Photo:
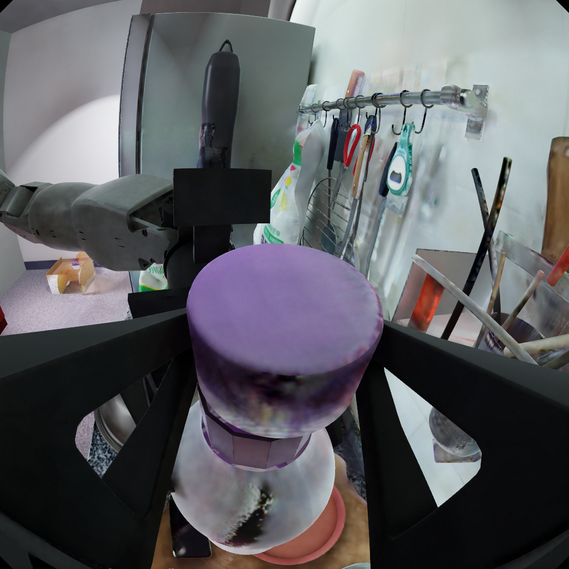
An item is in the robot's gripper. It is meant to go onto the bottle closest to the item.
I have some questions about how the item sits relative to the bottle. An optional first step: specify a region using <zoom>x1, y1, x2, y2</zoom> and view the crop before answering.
<zoom>140, 220, 420, 500</zoom>
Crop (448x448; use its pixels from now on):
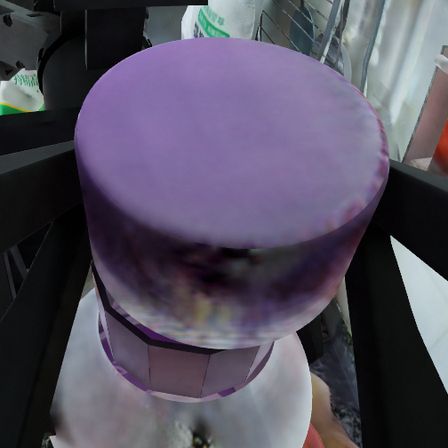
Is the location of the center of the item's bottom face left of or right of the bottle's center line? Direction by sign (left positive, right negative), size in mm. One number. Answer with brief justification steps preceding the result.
Leading end at [221, 227], bottle at [195, 263]
Gap along the axis ≈ 12.3 mm
Pushed straight on, it lands at [214, 265]
Its miss has a component of 20.1 px right
Scale that way ≈ 4.84 px/mm
Offset = 20.1 / 4.84 = 4.2 mm
So: -4.2
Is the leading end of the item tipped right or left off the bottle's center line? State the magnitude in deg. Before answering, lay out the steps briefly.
Leading end at [221, 227]
20 mm back along its center line: [231, 151]
If it were straight, that would be at [235, 142]
The difference has a component of 2.9 px left
At about 6.38 px/mm, that's 2.9 / 6.38 = 0.5 mm
Its back end leans asin(0.5 / 20) = 1° that way, so its leading end points right
So: 1° right
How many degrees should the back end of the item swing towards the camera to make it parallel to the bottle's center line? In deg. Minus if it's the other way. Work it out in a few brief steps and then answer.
If it were straight, the item would be seen about 43° from end-on
It's seen about 36° from end-on
Its back end leans 43 - 36 = 7° towards the camera, so its leading end points away from the camera
So: -7
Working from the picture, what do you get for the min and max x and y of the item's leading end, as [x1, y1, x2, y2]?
[91, 138, 348, 350]
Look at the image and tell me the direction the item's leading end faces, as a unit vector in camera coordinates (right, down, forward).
[-0.09, 0.79, 0.61]
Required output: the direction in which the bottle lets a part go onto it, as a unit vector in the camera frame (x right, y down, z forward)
[-0.13, 0.85, 0.52]
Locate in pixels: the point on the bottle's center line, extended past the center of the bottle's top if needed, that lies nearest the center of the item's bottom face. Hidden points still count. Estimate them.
[199, 223]
